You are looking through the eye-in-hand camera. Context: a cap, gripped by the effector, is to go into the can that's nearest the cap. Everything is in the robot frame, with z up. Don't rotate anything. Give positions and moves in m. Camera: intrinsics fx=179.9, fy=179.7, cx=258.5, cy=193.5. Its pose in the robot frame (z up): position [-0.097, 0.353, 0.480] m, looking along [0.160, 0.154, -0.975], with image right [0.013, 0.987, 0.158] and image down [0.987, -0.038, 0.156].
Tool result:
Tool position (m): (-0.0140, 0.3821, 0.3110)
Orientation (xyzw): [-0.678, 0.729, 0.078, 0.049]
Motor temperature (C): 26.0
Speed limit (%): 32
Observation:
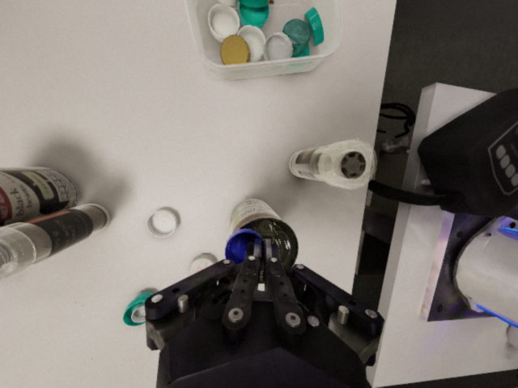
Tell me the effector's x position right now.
-0.0140
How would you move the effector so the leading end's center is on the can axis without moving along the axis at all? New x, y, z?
(-0.0054, 0.4029, 0.3110)
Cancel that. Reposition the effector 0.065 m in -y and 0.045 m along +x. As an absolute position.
(0.0310, 0.3171, 0.3110)
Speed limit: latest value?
32%
